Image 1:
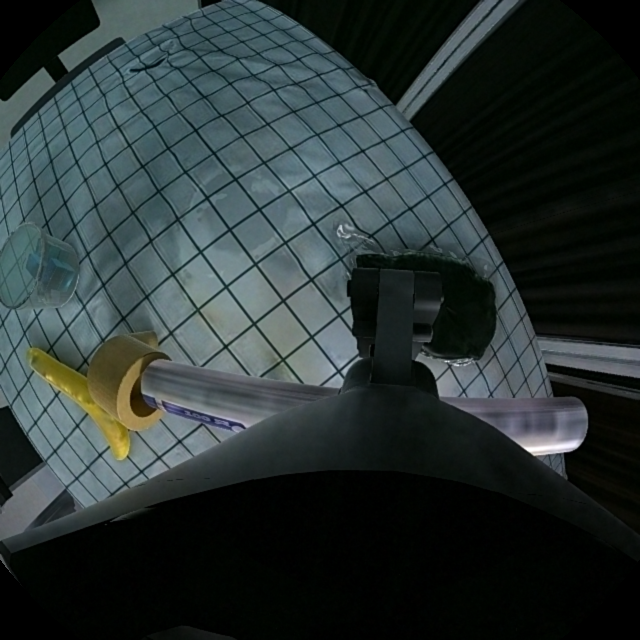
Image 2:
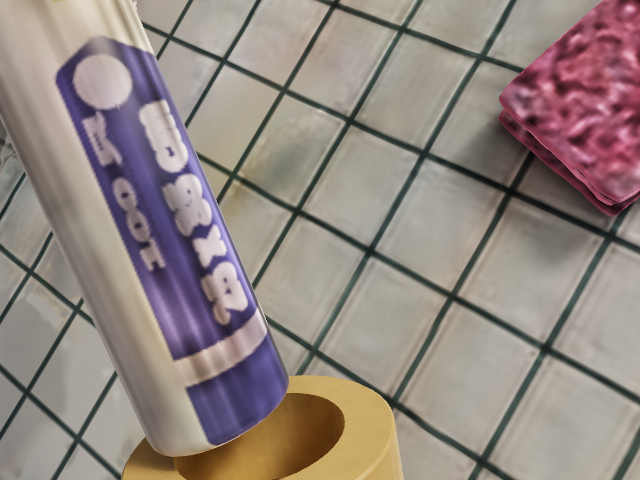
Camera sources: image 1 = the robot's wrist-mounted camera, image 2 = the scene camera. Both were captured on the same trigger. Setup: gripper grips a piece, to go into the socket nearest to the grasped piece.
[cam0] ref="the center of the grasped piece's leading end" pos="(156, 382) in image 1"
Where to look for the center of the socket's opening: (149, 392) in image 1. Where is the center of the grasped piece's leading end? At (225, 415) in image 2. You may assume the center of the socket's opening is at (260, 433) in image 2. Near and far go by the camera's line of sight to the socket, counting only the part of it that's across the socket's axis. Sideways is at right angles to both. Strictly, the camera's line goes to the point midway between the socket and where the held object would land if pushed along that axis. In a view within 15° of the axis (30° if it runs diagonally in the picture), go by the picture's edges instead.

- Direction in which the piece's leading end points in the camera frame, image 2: [0.36, 0.92, 0.12]

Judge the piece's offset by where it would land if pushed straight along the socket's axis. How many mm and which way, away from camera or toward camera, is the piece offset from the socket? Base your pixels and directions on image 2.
7 mm away from the camera.

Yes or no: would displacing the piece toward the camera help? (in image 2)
Yes
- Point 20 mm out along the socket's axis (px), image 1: (167, 403)
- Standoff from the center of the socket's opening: 4 mm
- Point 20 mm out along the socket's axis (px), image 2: (246, 358)
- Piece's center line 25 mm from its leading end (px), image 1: (179, 389)
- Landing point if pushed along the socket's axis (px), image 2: (228, 429)

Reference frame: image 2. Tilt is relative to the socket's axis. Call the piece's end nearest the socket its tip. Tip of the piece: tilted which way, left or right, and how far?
11° to the right

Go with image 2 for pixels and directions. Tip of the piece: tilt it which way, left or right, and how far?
11° to the left
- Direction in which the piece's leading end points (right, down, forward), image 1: [-0.98, -0.07, 0.21]

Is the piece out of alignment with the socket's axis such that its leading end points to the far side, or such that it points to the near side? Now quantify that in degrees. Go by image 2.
4 degrees to the near side

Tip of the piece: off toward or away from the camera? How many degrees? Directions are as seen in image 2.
Toward, 4°
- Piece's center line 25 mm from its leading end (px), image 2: (188, 329)
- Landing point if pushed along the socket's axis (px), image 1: (153, 381)
